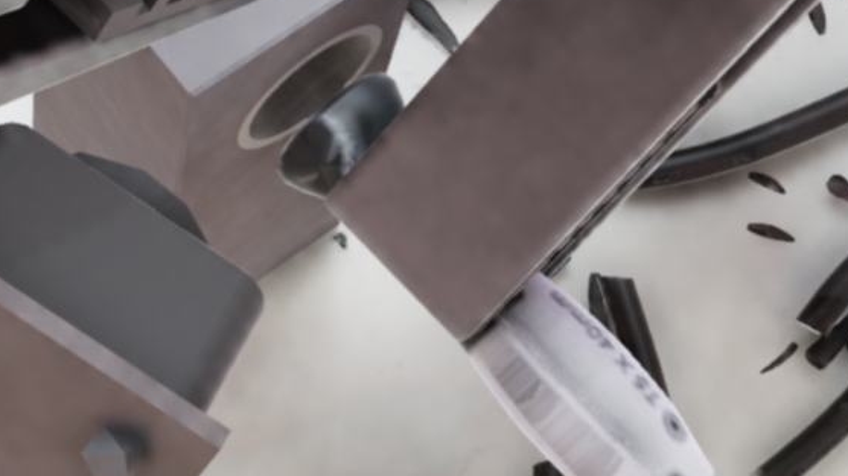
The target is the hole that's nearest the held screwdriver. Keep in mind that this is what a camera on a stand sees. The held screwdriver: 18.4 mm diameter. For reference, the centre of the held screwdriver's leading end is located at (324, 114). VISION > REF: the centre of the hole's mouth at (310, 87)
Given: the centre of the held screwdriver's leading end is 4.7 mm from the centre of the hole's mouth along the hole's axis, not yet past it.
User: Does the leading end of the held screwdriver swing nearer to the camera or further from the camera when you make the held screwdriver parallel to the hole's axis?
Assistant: further
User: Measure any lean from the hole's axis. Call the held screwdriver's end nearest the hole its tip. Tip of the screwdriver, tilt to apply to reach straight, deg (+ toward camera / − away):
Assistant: -6°
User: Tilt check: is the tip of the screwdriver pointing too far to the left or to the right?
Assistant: left
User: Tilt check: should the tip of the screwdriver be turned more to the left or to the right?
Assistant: right
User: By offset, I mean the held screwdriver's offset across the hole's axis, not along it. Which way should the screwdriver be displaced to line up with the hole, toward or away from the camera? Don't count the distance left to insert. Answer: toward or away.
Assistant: away
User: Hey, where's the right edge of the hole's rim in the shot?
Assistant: (370, 37)
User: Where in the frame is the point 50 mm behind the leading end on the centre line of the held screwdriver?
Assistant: (601, 414)
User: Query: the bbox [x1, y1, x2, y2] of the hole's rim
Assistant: [248, 34, 371, 139]
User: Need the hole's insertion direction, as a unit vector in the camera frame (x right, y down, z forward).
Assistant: [-0.62, -0.76, 0.20]
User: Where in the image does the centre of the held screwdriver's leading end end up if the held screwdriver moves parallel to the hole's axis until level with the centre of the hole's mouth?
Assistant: (300, 86)
